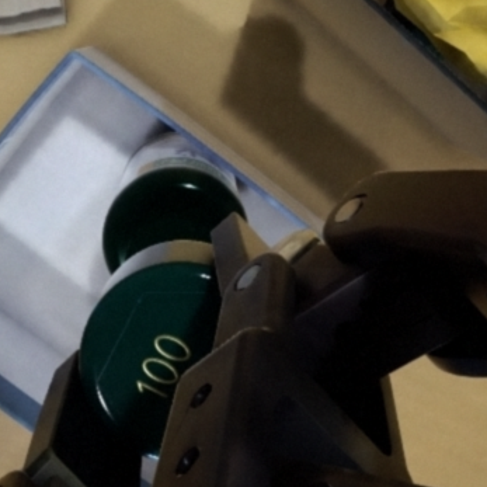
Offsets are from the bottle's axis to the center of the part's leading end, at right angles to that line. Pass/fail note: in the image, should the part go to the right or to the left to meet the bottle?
To the left
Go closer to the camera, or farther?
Farther.
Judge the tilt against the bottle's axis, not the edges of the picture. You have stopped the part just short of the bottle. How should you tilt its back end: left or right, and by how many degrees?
Right, 3°
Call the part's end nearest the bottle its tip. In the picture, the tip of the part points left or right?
right
